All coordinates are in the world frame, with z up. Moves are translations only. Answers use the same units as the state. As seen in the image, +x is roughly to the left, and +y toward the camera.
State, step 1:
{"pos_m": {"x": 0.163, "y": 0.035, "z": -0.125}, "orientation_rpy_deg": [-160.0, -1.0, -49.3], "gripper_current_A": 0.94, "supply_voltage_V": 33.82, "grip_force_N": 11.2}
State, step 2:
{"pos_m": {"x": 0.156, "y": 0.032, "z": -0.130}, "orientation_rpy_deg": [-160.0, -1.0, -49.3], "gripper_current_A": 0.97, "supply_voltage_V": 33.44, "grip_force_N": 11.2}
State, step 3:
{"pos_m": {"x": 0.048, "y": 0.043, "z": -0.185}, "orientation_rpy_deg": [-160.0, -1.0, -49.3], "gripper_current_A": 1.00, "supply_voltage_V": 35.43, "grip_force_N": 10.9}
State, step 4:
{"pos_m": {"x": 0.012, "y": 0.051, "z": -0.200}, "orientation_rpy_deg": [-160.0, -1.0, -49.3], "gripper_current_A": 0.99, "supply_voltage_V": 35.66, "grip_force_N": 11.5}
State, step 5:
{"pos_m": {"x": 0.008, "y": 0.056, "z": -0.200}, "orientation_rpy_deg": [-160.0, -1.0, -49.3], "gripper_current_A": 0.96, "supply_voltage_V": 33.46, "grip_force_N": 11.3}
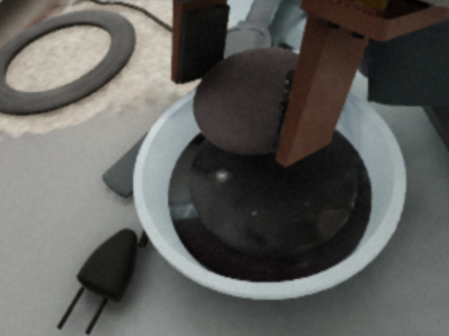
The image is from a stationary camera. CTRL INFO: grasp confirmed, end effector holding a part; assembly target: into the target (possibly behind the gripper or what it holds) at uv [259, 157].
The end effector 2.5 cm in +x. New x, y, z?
{"x": 0.033, "y": 0.056, "z": -0.200}
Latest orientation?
[-160.0, -1.0, -49.3]
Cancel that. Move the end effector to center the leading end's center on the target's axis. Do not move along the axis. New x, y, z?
{"x": 0.010, "y": 0.076, "z": -0.200}
